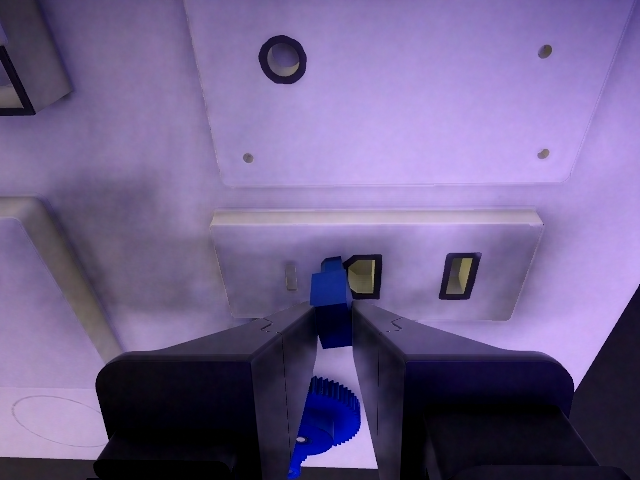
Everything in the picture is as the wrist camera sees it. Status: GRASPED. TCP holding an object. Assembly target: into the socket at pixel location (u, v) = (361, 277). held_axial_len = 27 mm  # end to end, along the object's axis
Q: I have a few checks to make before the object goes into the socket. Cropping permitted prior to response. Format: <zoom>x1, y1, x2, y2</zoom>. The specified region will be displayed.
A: <zoom>270, 210, 420, 360</zoom>
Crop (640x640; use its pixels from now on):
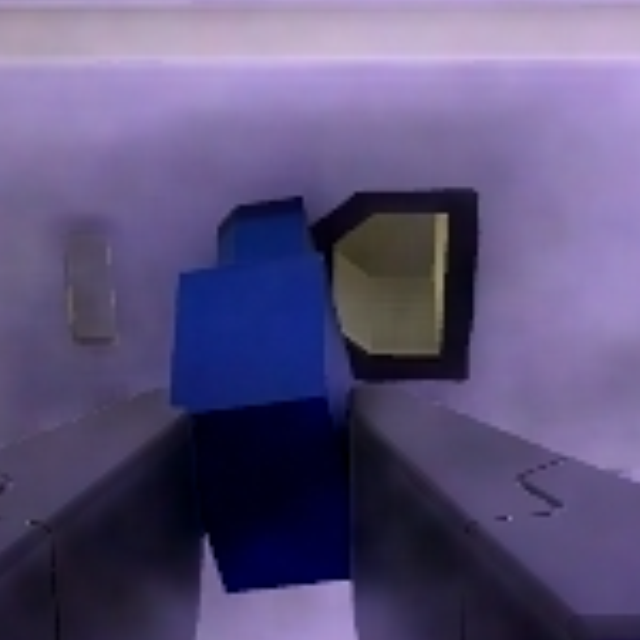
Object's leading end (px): (275, 272)
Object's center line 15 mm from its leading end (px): (274, 392)
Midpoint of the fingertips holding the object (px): (293, 427)
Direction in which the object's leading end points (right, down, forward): [0.03, -0.59, 0.80]
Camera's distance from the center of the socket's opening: 16.1 cm
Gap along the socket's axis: 1.0 mm
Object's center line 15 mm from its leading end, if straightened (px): (272, 395)
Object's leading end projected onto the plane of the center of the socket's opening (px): (275, 264)
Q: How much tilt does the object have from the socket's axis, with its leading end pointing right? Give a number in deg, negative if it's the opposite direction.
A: -1
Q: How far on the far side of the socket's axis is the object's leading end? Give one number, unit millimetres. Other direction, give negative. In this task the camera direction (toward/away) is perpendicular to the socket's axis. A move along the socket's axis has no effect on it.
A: -3.2
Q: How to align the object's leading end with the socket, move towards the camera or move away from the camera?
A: Away
